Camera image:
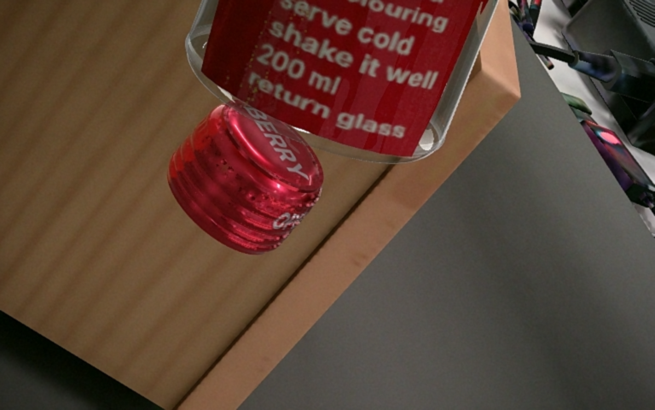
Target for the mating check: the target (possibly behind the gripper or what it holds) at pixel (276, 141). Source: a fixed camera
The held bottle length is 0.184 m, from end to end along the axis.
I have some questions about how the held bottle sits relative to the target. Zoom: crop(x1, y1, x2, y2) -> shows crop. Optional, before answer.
crop(140, 0, 530, 390)
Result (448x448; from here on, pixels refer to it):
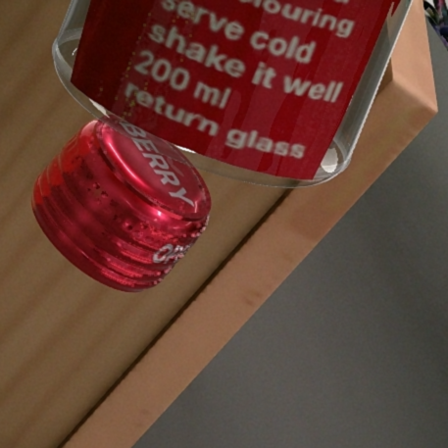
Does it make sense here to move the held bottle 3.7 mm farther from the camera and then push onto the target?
No. Tilt the held bottle's top 18° right and 4° closer to the camera, pivoting on its leading end. Then make that move, and push it straight on.
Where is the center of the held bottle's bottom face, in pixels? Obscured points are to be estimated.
[193, 124]
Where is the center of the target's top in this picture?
[157, 162]
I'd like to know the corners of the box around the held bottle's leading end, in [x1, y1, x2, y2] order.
[54, 58, 330, 194]
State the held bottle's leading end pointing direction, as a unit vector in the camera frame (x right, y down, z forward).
[-0.36, 0.87, 0.33]
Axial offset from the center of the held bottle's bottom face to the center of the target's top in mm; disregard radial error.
11.2 mm
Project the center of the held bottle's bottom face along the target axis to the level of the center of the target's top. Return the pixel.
[153, 170]
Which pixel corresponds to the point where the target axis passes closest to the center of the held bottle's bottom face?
[197, 116]
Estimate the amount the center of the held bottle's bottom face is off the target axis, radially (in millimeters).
3.7 mm
